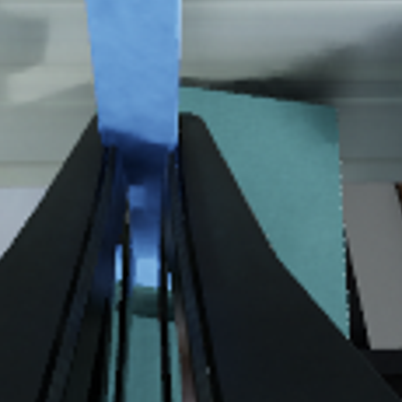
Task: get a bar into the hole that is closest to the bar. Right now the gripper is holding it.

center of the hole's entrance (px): (147, 305)
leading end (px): (145, 276)
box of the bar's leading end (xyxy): [116, 262, 174, 290]
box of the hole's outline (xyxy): [115, 287, 179, 323]
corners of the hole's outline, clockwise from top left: (119, 287), (179, 298), (176, 323), (115, 312)
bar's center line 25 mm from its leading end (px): (143, 198)
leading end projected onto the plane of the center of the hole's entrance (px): (145, 287)

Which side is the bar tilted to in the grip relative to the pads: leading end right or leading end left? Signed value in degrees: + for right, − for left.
-0.4

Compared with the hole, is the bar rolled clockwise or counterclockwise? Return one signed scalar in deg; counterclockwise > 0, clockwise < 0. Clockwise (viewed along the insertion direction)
-0.2

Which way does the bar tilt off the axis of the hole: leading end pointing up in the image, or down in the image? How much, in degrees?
7.0° down

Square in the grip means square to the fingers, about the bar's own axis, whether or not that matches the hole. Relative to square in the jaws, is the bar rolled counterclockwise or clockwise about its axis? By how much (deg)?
9.1° clockwise

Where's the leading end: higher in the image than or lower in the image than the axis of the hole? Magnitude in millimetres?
2.8 mm higher
